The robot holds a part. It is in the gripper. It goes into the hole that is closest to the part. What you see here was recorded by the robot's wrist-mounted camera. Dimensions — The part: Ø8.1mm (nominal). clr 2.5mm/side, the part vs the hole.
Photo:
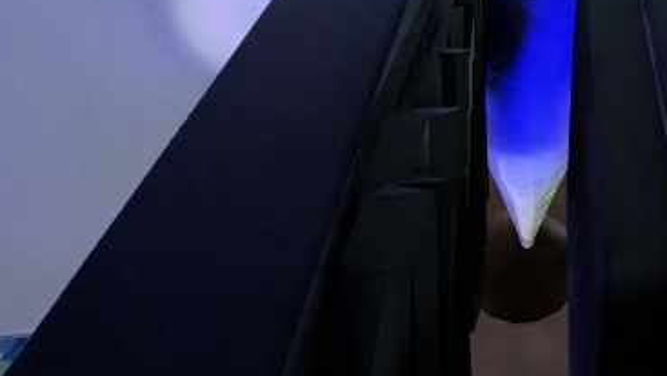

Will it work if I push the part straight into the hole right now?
Yes. It's lined up and straight, so push it straight in.
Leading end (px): x=526, y=242
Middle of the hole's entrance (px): x=520, y=264
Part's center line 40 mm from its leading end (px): x=529, y=20
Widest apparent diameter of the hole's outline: 123 px
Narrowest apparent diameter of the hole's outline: 112 px
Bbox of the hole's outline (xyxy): [459, 209, 580, 322]
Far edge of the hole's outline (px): x=518, y=208
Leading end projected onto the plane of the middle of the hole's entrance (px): x=527, y=249
